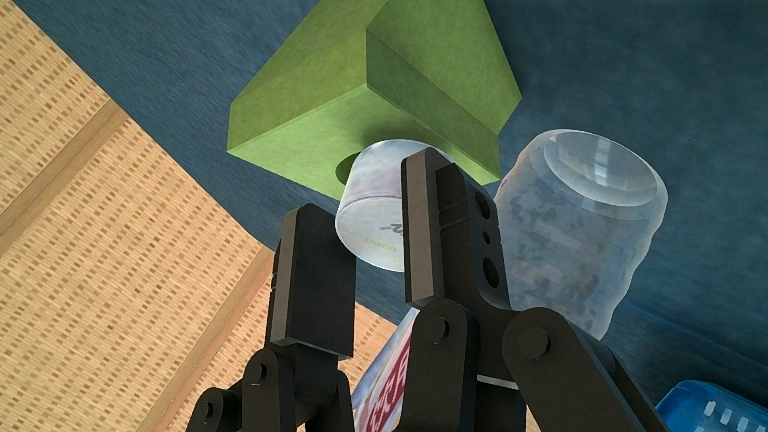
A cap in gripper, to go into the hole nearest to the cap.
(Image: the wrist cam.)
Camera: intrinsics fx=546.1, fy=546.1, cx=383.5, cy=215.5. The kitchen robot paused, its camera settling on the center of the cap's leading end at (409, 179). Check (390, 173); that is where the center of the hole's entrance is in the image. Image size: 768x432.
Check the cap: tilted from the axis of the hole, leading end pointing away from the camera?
Yes
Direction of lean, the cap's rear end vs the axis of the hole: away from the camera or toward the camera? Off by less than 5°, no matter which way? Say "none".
Toward
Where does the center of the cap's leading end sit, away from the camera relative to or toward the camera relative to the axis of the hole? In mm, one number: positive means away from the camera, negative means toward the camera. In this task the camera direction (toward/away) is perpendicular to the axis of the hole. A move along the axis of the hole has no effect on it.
-13.6
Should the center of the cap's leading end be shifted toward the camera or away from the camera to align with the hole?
Away
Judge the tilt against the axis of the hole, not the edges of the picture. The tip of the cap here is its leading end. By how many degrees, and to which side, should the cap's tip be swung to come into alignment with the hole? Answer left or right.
12 degrees, left
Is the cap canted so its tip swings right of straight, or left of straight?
Right
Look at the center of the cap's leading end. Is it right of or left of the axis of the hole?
Right
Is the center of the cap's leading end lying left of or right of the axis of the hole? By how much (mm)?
Right, 5.6 mm
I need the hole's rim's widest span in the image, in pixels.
110 px
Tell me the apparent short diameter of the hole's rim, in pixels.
47 px
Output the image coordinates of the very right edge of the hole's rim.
(445, 170)
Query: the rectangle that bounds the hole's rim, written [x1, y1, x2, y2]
[335, 146, 444, 194]
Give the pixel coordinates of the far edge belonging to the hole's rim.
(391, 194)
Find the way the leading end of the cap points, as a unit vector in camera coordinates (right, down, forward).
[0.20, -0.77, 0.61]
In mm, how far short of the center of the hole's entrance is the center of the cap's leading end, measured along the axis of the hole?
8.7 mm
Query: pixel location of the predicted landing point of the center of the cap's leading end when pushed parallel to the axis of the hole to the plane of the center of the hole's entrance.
(408, 152)
